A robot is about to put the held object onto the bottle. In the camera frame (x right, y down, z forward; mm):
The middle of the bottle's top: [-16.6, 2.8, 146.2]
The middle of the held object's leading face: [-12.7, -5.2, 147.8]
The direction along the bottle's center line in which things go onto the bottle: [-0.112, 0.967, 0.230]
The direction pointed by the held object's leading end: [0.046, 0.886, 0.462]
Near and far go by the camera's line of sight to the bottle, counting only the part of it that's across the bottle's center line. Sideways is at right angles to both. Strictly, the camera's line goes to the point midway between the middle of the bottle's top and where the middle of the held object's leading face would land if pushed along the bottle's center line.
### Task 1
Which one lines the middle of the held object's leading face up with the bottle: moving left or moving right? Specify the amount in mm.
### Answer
left, 3.3 mm
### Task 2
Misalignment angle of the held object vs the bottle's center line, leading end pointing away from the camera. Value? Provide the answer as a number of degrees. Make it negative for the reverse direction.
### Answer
14
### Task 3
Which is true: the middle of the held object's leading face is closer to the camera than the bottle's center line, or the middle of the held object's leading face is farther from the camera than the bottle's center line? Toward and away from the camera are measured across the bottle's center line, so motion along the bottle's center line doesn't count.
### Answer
farther
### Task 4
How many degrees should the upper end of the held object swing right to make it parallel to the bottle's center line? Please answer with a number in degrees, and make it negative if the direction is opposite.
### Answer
10
